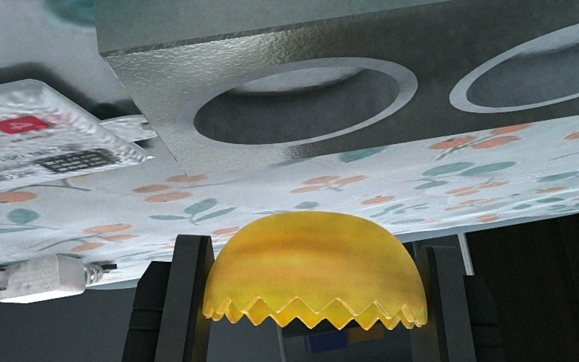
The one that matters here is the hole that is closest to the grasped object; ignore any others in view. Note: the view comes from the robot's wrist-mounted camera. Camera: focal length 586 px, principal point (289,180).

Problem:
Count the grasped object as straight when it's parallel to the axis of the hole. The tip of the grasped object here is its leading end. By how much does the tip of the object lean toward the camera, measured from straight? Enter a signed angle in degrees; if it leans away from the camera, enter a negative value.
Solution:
-6°
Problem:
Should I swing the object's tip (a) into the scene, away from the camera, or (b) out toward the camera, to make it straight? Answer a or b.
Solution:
b
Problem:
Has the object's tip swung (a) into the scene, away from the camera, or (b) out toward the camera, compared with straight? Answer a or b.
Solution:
a
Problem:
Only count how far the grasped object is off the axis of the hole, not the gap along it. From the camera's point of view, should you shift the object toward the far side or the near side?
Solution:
The near side
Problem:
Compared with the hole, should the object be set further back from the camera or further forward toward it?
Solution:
Further forward
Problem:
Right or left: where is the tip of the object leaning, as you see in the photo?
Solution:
right
